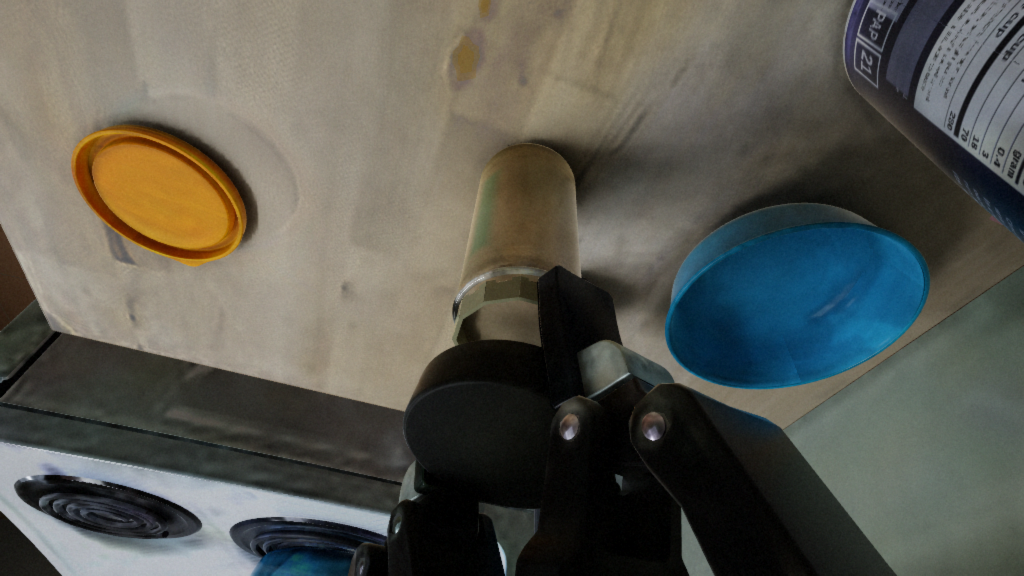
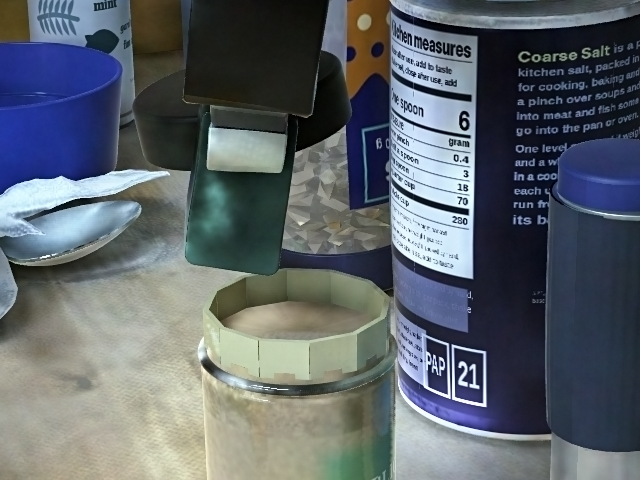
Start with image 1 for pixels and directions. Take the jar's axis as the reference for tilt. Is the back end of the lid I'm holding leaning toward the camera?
Yes.
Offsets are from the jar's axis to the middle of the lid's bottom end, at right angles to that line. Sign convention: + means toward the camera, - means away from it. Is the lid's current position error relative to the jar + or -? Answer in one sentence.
The error is +.
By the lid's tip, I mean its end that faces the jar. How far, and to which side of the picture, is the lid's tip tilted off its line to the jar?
8.3° to the right
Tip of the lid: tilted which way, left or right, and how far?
8.3° to the right
